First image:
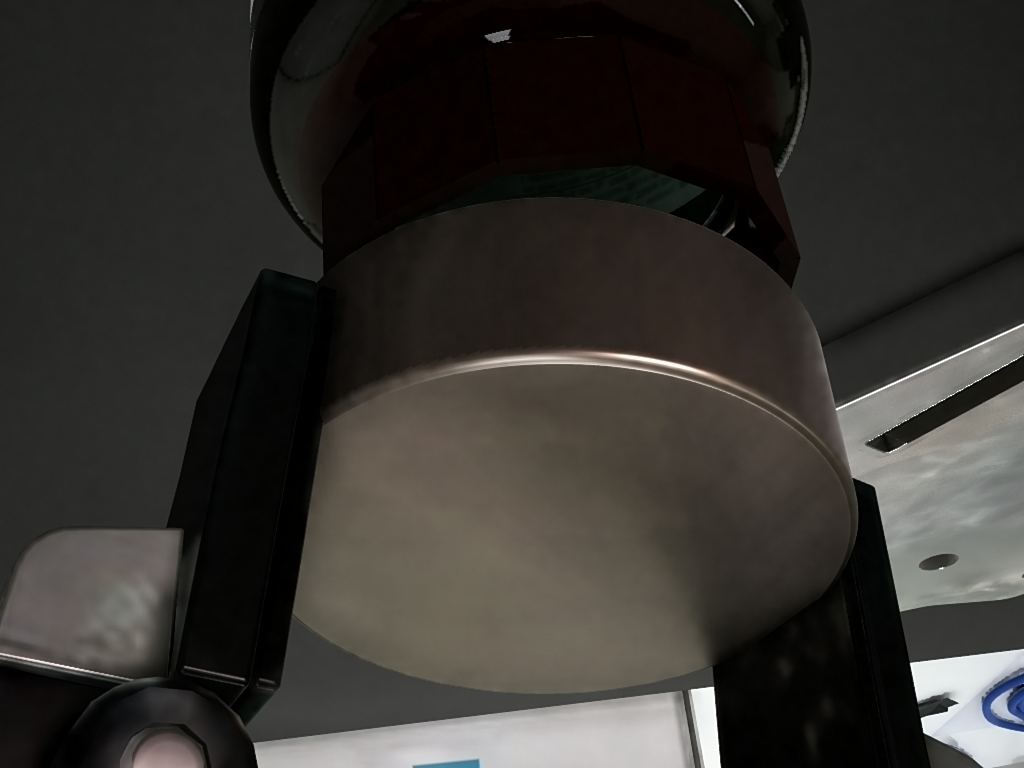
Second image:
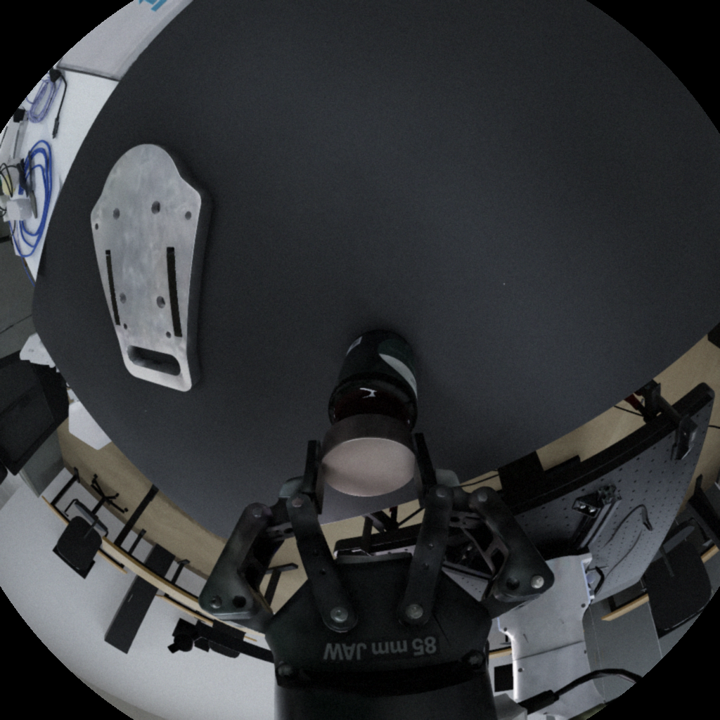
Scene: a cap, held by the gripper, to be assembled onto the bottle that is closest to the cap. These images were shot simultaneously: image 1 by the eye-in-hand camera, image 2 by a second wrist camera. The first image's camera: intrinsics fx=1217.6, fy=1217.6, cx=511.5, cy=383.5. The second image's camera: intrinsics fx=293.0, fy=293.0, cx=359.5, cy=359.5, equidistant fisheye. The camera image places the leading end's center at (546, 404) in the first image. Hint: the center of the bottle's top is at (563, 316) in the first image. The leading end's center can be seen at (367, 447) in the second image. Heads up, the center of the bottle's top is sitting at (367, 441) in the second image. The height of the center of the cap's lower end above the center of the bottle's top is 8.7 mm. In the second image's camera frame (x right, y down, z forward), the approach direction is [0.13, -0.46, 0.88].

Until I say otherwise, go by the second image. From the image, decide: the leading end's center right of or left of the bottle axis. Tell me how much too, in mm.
0.4 mm right

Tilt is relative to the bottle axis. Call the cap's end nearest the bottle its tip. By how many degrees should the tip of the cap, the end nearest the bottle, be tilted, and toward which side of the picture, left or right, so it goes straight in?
9° to the right

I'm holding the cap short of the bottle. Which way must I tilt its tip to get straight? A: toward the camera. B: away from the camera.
B

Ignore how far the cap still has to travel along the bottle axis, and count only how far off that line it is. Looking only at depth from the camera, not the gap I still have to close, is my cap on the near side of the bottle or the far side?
It's on the near side.

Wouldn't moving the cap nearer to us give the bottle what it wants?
No
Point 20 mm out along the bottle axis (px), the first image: (589, 489)
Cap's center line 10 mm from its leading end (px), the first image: (548, 486)
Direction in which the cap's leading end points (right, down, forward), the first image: [0.00, -0.76, 0.65]
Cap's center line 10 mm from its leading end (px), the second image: (368, 459)
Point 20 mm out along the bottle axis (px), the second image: (364, 464)
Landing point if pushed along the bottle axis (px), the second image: (369, 437)
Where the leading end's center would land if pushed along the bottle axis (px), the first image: (537, 334)
